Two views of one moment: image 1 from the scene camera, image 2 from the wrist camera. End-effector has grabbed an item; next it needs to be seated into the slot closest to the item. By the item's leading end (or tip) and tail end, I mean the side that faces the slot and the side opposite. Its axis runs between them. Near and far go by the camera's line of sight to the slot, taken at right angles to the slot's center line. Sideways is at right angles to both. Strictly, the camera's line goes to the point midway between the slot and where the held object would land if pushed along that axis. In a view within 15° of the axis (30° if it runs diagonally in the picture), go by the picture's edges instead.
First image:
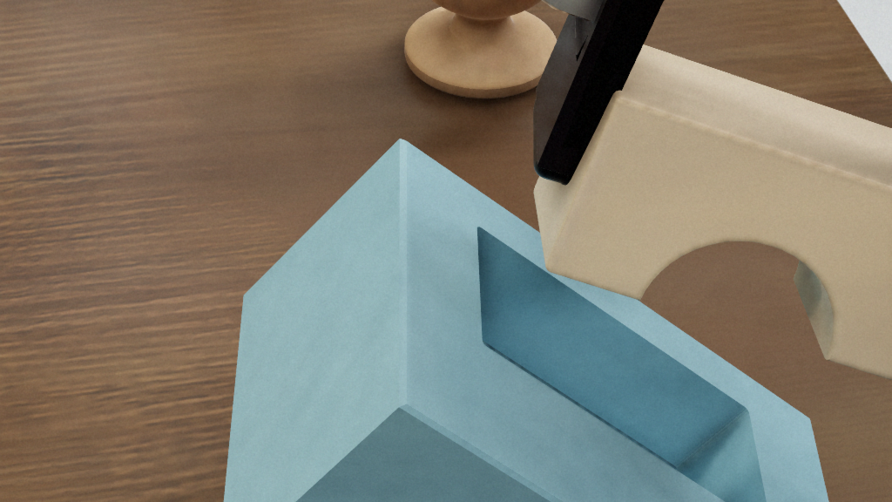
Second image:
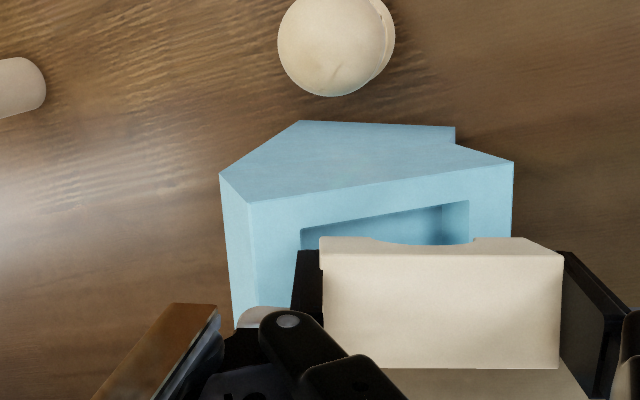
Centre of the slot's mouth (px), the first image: x=624, y=378
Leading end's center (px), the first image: x=720, y=289
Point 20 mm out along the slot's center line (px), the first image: x=712, y=303
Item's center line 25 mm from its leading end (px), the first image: x=784, y=148
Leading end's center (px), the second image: x=421, y=284
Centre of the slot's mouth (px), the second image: x=389, y=256
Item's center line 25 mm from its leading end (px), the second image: x=437, y=308
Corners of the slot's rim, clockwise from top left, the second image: x=299, y=228, x=469, y=199, x=467, y=279, x=305, y=316
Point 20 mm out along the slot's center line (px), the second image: x=419, y=278
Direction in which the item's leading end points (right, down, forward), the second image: [-0.01, -0.10, 1.00]
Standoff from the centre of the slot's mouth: 23.1 mm
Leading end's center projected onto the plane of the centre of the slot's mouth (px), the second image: x=386, y=258
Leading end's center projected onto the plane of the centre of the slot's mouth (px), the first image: x=618, y=376

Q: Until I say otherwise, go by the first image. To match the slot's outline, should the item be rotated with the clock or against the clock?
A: against

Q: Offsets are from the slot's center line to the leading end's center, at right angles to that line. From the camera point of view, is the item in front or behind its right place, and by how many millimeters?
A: In front, 1.2 mm

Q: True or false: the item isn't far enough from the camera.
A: True

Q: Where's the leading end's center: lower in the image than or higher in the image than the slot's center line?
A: Higher

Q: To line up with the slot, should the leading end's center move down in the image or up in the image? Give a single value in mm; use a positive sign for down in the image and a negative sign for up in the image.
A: 0.9

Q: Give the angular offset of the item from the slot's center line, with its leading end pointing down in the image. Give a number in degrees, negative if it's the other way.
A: 23

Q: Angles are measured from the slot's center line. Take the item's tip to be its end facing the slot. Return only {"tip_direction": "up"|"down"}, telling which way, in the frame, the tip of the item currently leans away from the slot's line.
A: {"tip_direction": "down"}

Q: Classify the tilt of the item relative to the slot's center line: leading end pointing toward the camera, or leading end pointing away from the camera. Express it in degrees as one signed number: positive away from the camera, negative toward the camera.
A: 1
